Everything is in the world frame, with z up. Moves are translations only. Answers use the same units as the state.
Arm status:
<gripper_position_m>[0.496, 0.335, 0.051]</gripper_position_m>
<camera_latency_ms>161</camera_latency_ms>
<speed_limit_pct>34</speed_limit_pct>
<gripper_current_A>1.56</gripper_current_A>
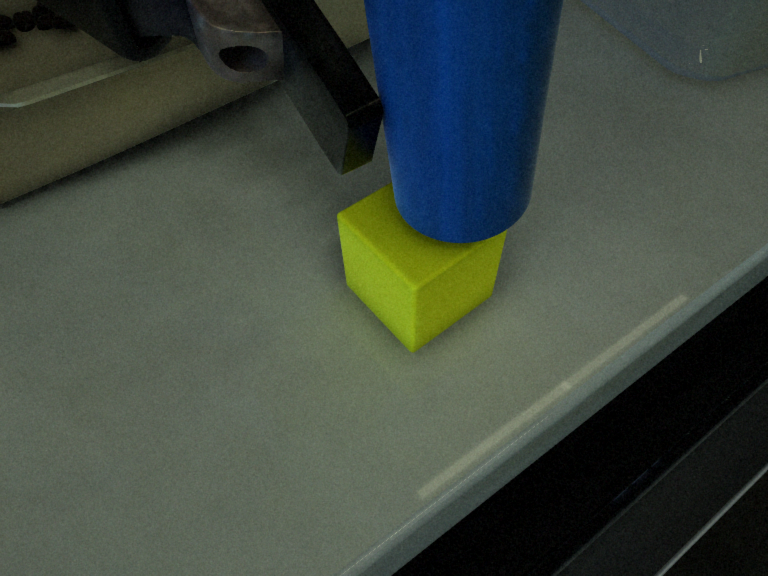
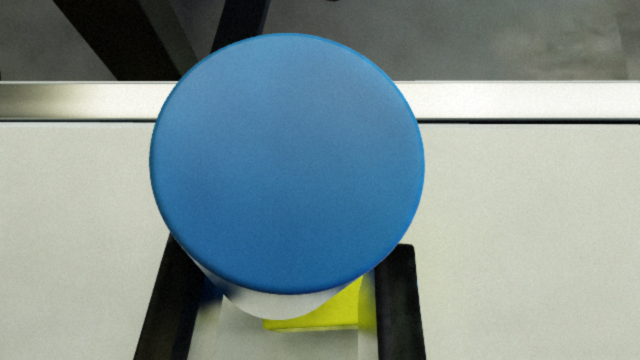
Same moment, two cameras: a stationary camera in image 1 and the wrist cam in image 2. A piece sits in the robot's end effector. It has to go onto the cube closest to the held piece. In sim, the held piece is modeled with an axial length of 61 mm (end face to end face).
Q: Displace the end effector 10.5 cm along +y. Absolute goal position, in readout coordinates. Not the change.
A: [0.496, 0.440, 0.051]
